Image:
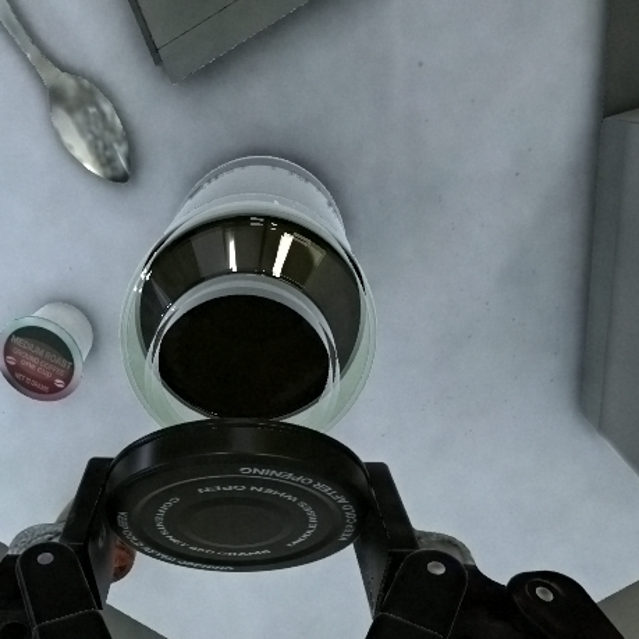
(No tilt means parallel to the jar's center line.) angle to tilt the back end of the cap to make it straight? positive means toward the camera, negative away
+26°
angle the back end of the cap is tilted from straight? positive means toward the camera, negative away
-26°
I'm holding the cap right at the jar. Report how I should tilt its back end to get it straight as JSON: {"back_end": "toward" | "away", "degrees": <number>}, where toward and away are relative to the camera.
{"back_end": "toward", "degrees": 26}
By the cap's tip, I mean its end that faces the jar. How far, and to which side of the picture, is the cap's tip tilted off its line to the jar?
5° to the left
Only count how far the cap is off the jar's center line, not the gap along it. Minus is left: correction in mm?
-2 mm
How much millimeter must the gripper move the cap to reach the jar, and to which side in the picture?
2 mm to the left
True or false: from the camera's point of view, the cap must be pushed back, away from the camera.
False
